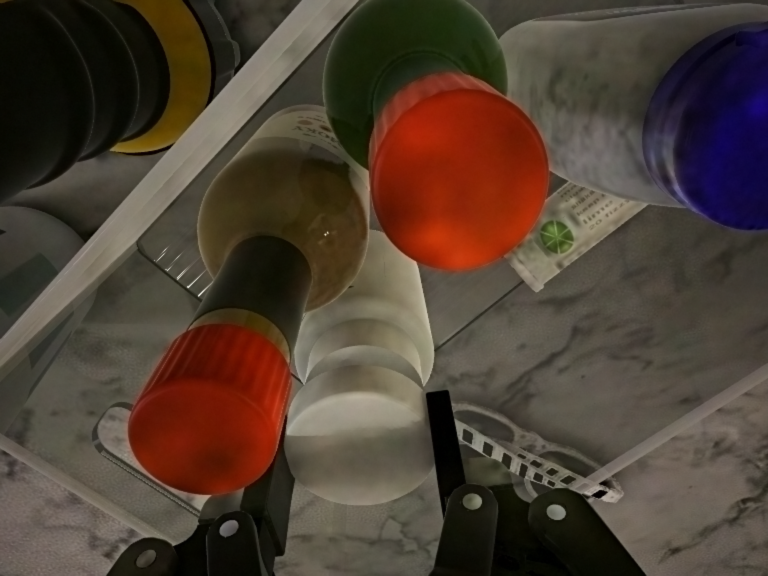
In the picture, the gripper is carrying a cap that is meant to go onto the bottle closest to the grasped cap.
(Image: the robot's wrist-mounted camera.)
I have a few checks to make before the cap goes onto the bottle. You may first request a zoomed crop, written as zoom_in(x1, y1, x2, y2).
zoom_in(270, 350, 480, 560)
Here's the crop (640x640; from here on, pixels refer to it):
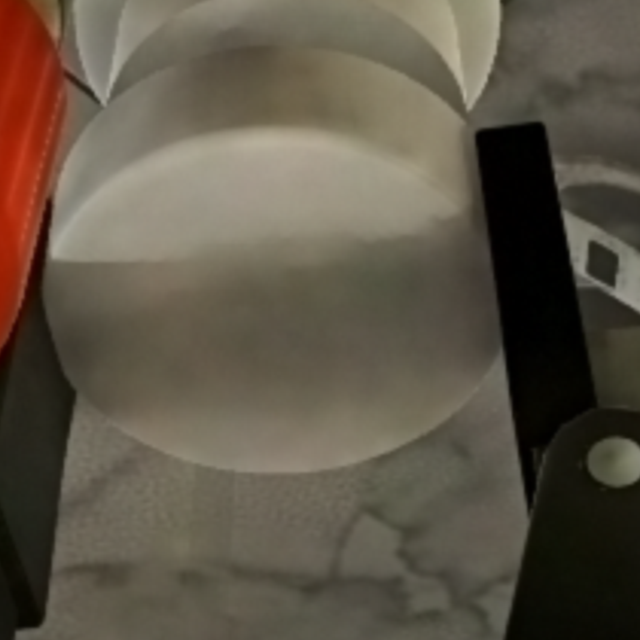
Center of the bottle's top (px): (285, 142)
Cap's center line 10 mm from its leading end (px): (277, 289)
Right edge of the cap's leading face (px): (499, 223)
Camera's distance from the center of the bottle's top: 19.4 cm
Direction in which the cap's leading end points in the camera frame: [-0.02, -0.48, 0.88]
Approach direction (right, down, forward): [-0.02, -0.44, 0.90]
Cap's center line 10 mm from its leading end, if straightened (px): (276, 286)
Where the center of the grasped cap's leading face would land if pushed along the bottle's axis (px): (279, 160)
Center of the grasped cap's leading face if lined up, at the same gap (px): (284, 202)
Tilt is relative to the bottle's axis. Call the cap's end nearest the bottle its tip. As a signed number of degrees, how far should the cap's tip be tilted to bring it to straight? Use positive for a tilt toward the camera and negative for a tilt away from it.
-3°
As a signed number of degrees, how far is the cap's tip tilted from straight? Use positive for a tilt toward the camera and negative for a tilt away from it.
+3°
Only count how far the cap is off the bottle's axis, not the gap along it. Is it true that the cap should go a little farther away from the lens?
No
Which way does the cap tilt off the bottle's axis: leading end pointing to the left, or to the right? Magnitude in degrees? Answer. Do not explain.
0 deg
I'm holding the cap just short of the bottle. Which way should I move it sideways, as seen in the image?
Right.
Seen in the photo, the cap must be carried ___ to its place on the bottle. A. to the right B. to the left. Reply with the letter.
A
